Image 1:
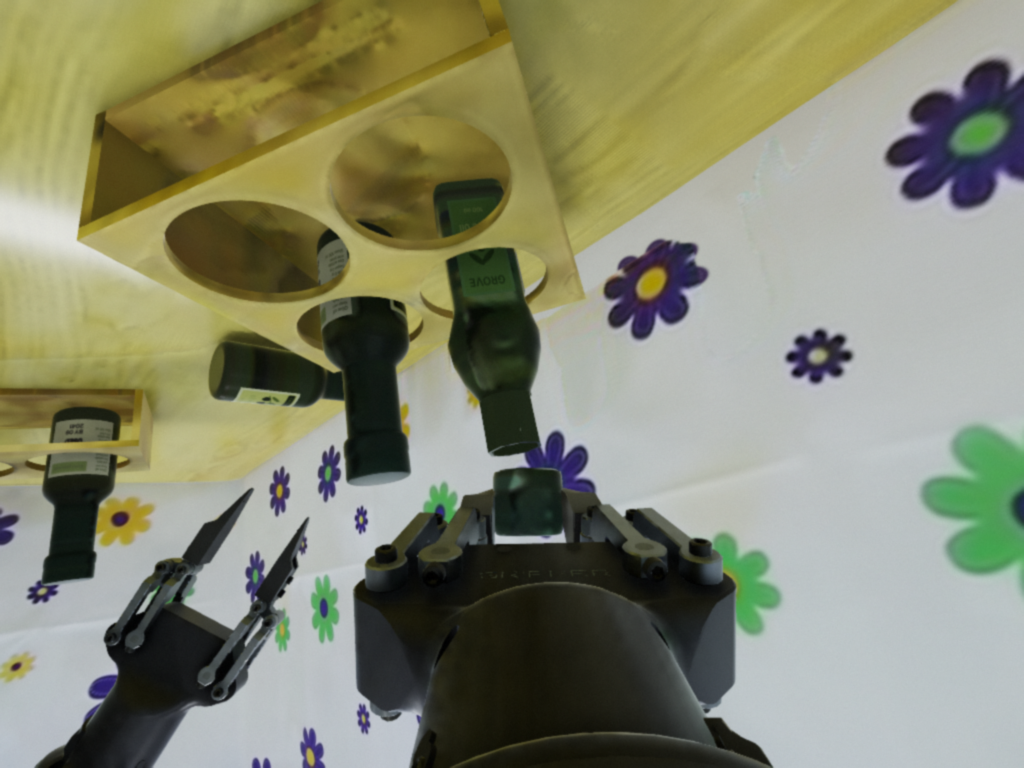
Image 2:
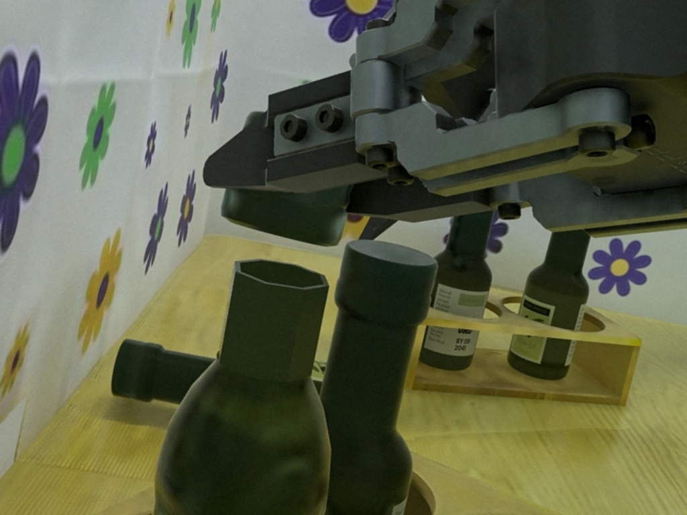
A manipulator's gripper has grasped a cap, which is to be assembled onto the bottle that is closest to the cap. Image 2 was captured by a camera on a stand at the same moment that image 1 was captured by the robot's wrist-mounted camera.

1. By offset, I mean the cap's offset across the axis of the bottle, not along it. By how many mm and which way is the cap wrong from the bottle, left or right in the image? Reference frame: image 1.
3.6 mm right
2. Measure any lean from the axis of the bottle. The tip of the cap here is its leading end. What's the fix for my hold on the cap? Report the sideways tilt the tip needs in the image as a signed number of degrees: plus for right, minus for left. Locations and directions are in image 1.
-10°
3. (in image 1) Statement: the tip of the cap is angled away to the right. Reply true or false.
true
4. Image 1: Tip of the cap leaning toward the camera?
Yes
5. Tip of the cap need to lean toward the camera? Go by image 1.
No
